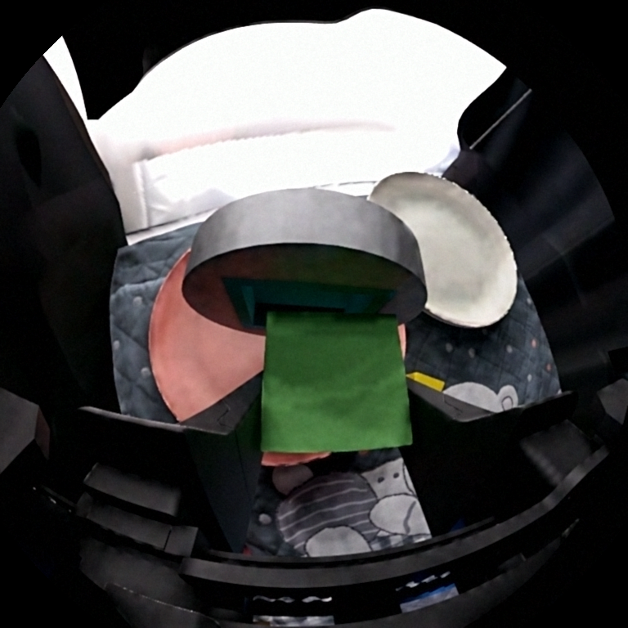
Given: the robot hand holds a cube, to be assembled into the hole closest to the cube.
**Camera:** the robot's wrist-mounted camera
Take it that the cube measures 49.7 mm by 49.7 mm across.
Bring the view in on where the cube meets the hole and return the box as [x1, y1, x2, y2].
[190, 220, 540, 570]
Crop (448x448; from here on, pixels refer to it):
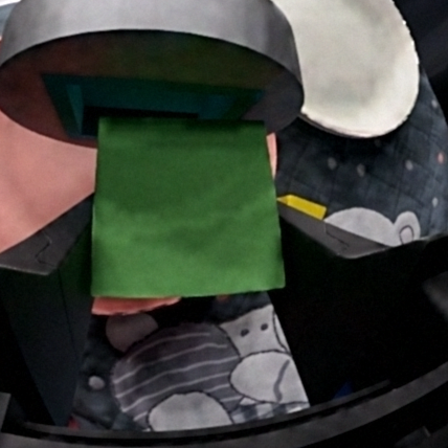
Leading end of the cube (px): (175, 150)
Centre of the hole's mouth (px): (146, 119)
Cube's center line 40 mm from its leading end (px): (178, 264)
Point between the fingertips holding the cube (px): (171, 206)
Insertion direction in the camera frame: [0.02, -0.95, 0.33]
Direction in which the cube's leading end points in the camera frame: [-0.02, -0.88, 0.48]
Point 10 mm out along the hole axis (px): (145, 146)
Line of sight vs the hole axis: 71°
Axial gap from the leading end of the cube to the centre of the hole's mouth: 10 mm
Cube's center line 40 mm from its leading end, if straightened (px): (173, 264)
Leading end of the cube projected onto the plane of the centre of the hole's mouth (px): (175, 124)
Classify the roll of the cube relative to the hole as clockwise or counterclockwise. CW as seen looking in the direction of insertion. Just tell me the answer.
Counterclockwise
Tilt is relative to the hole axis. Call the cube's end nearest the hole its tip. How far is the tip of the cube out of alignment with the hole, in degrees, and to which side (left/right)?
2 degrees, left
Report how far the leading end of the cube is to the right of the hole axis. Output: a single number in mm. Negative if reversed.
11
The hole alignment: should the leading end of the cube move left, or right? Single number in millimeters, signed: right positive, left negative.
-11
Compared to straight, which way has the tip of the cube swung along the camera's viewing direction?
Away from the camera
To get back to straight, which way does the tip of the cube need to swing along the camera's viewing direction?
Toward the camera
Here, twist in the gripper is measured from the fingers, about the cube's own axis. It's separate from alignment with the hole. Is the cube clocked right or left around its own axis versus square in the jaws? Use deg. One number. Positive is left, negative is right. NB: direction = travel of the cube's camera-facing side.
0
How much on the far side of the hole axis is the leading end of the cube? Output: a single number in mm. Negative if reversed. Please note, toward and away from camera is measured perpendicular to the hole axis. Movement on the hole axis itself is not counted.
5
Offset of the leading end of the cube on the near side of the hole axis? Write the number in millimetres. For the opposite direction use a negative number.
-5
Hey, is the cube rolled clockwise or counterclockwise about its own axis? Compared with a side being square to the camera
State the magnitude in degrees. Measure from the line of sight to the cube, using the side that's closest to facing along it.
Clockwise, 8°
